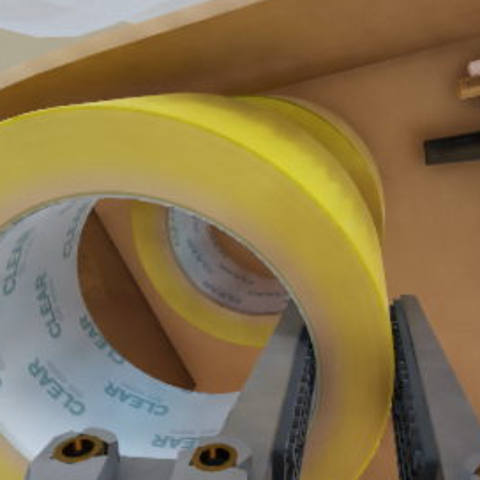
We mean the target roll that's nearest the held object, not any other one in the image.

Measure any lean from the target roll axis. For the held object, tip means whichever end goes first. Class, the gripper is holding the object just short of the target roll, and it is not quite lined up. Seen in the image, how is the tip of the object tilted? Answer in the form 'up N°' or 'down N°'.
up 3°

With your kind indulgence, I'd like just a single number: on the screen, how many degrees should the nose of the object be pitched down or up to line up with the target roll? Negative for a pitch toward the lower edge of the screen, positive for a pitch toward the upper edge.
-3°

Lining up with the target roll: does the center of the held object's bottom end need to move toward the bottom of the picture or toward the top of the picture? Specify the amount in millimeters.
down, 1 mm

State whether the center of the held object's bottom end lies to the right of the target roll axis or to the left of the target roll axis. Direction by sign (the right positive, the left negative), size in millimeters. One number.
1

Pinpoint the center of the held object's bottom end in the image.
(207, 279)

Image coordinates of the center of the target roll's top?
(254, 232)

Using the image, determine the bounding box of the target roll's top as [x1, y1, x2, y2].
[129, 95, 384, 347]

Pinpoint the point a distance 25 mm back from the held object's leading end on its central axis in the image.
(185, 310)

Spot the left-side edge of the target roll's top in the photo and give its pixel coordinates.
(130, 229)

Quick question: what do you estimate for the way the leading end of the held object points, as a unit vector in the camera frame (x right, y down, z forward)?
[0.05, -0.39, 0.92]

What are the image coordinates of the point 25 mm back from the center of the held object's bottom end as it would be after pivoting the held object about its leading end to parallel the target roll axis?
(181, 306)

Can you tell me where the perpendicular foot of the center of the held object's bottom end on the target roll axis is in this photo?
(206, 282)

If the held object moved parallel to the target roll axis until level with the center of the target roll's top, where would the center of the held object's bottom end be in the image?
(256, 229)
